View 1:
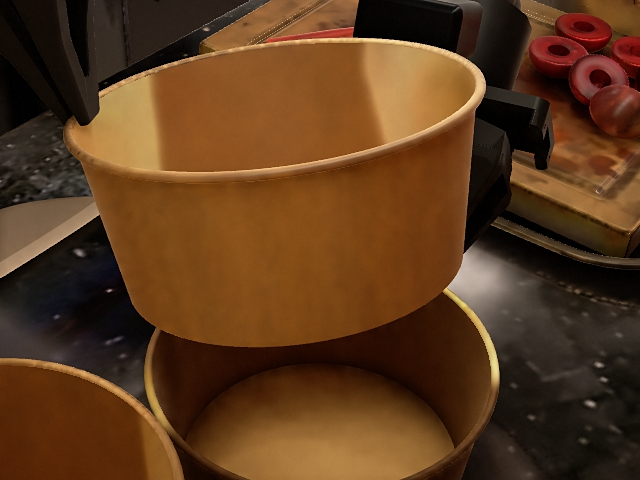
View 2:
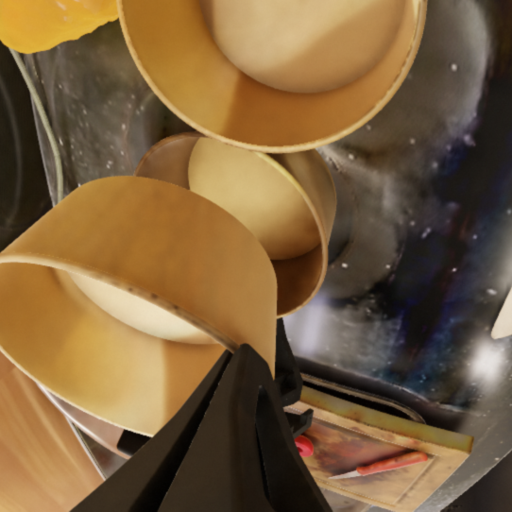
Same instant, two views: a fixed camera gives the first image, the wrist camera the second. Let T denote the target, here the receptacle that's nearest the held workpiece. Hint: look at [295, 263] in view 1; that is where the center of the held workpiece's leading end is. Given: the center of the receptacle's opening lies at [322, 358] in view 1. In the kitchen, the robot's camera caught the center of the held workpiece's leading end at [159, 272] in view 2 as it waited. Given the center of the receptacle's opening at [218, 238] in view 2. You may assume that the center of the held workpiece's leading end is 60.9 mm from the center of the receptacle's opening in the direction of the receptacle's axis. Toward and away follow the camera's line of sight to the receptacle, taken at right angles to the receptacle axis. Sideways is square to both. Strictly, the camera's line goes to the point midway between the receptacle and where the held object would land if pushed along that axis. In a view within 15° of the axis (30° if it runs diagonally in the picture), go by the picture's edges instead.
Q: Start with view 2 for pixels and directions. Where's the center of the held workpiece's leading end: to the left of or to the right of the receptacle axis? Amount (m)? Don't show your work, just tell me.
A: 0.011 m left

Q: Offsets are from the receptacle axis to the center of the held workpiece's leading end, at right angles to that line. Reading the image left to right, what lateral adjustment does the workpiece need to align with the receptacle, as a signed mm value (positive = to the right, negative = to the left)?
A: +11 mm

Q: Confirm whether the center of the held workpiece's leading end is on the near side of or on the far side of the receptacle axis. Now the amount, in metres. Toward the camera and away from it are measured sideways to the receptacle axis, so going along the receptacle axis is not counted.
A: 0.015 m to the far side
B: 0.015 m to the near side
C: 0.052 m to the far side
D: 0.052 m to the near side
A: B

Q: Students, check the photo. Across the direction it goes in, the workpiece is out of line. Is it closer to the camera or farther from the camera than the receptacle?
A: Closer

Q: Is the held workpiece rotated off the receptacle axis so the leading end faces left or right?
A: left
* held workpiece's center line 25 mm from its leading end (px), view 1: [287, 199]
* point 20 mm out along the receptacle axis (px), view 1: [323, 320]
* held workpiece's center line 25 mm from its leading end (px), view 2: [141, 310]
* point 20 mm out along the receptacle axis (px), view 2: [202, 256]
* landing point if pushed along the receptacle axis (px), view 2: [216, 213]
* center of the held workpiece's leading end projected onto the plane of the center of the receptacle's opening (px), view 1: [294, 384]
